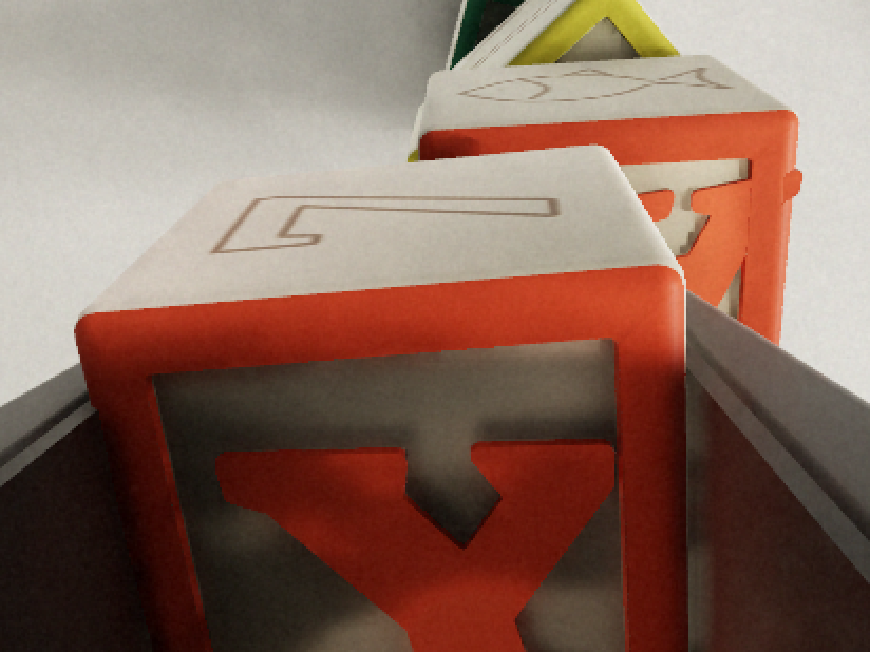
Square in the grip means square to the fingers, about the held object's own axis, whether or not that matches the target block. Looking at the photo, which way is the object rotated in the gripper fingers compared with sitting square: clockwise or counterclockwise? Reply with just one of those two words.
counterclockwise
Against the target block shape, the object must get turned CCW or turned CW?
CW
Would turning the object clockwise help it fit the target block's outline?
Yes.
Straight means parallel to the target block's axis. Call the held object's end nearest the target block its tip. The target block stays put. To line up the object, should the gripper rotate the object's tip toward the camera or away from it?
Rotate the tip 2° toward the camera.
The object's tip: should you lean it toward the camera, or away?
toward
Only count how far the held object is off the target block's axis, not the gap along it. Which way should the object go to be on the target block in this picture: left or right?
right
